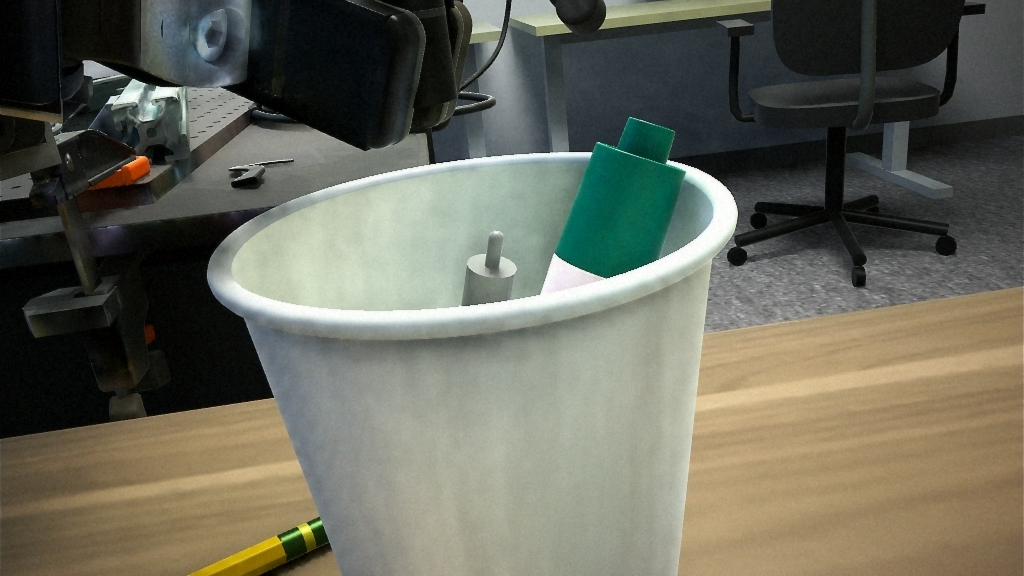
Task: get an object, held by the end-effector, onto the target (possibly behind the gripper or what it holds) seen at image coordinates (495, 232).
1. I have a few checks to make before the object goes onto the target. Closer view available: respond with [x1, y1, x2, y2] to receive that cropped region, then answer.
[180, 0, 570, 390]
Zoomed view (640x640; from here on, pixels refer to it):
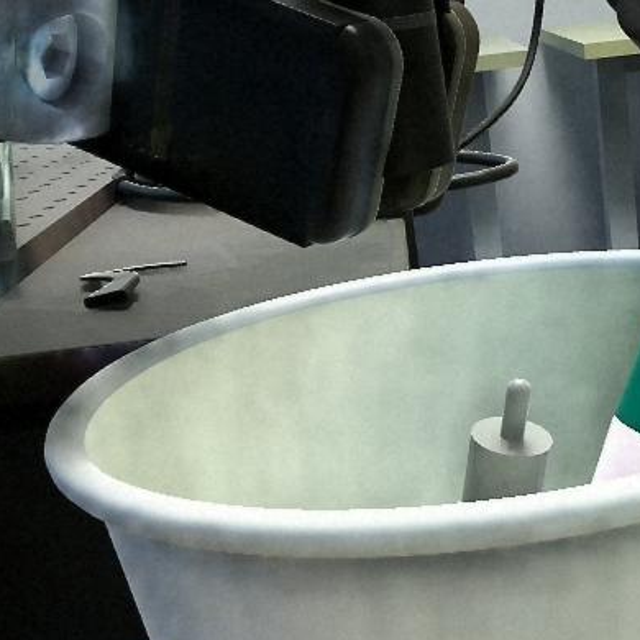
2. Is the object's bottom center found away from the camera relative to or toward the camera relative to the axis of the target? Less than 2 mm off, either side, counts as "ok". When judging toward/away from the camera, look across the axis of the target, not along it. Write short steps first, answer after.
Bottom at [394, 167], target at [518, 380]
Gap along the axis ≈ 23.7 mm
Pushed straight on, it lands at [425, 393]
Its miss has a component of 1.2 px toward the camera
Scale that way ≈ 2.73 px/mm
Offset = 1.2 / 2.73 = 0.4 mm
Answer: ok
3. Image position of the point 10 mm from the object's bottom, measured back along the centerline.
[379, 62]
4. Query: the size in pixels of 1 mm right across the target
9.4
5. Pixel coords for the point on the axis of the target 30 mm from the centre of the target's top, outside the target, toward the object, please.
[485, 90]
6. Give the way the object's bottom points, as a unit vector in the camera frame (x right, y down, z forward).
[0.11, 0.92, 0.37]
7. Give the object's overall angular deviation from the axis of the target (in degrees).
1 degree
